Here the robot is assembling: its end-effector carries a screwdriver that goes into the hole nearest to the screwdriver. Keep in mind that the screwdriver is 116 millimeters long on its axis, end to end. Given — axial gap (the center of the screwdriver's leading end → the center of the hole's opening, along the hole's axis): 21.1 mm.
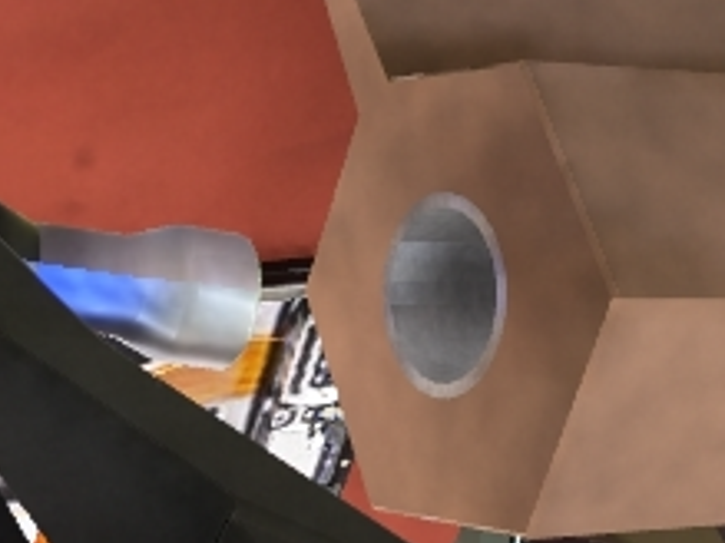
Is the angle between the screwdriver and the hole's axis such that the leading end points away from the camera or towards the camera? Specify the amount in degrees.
Towards, 7 deg
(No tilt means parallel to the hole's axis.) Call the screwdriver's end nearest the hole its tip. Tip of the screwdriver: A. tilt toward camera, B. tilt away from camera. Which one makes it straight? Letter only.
B
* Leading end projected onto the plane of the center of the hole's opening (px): (427, 301)
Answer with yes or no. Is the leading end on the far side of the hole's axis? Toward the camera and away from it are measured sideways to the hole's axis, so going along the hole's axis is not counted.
Yes
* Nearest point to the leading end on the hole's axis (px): (246, 295)
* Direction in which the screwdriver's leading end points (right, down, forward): [0.92, 0.18, 0.35]
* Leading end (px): (233, 302)
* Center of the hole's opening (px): (441, 294)
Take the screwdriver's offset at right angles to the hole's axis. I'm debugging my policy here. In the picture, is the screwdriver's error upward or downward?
Downward
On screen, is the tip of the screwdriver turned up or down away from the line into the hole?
down
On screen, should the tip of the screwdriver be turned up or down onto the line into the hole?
up
